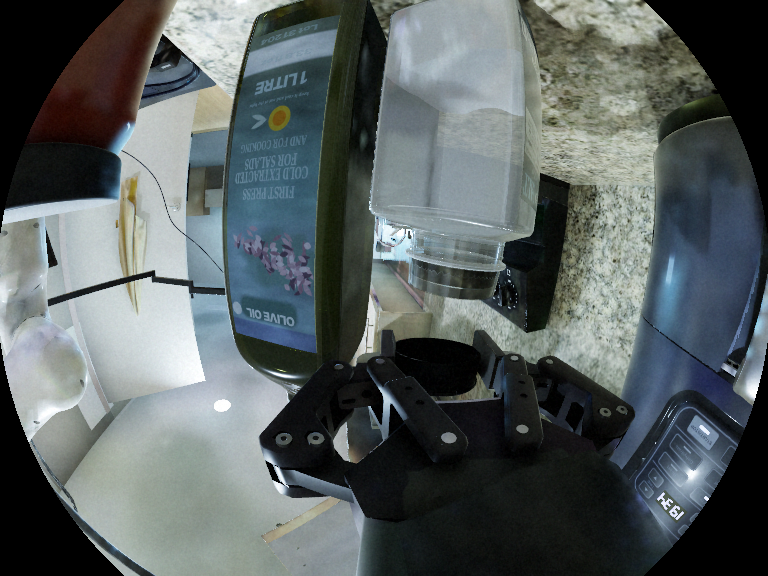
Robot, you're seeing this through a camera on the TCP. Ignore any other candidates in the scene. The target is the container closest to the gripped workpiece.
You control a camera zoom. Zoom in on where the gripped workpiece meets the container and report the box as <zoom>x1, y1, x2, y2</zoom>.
<zoom>350, 240, 510, 400</zoom>
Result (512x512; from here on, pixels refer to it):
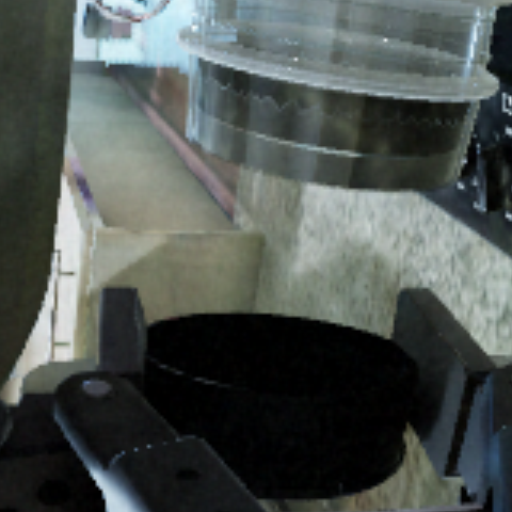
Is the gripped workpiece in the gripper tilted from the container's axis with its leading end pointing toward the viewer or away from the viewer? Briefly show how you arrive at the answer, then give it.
Leading end at (276, 348)
10 mm back along its center line: (270, 397)
If it were straight, that would be at (267, 393)
The difference has a component of 4.8 px toward the viewer
At about 2.58 px/mm, that's 4.8 / 2.58 = 1.9 mm
Its tail end leans asin(1.9 / 10) = 11° that way, so its leading end points away from the viewer
Final answer: away
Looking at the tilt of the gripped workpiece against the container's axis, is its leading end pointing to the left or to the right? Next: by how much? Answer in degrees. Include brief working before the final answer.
Leading end at (276, 348)
10 mm back along its center line: (270, 397)
If it were straight, that would be at (267, 393)
The difference has a component of 3.4 px to the right
At about 5.17 px/mm, that's 3.4 / 5.17 = 0.7 mm
Its tail end leans asin(0.7 / 10) = 4° that way, so its leading end points to the left
Final answer: left, 4 degrees
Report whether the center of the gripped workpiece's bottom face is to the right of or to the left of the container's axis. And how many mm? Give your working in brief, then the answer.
Leading end at (276, 348), container at (323, 149)
Gap along the axis ≈ 39.0 mm
Pushed straight on, it lands at (308, 148)
Its miss has a component of 15.1 px to the left
Scale that way ≈ 5.7 px/mm
Offset = 15.1 / 5.7 = 2.6 mm
Final answer: left, 2.6 mm
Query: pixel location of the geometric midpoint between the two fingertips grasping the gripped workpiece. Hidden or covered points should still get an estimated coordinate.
(265, 328)
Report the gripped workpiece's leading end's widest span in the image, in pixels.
288 px
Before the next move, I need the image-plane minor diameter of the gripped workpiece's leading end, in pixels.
81 px
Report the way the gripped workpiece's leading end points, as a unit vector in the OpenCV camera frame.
[0.07, -1.00, -0.07]
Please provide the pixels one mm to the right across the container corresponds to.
5.7
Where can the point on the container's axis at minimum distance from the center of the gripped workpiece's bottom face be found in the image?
(289, 349)
